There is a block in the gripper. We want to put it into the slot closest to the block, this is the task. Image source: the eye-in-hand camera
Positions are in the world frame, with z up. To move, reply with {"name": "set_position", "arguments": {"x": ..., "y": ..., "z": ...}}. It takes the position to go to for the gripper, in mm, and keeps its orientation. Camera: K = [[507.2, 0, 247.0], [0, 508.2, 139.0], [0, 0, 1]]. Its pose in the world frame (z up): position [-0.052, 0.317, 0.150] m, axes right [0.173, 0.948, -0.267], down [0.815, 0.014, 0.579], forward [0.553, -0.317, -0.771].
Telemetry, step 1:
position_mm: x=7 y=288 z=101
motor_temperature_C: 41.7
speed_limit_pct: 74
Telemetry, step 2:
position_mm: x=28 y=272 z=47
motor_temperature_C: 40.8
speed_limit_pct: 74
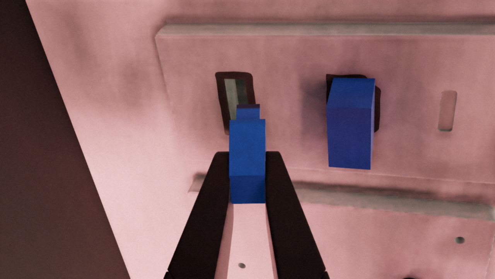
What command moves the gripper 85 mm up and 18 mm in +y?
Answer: {"name": "set_position", "arguments": {"x": 28, "y": 290, "z": 132}}
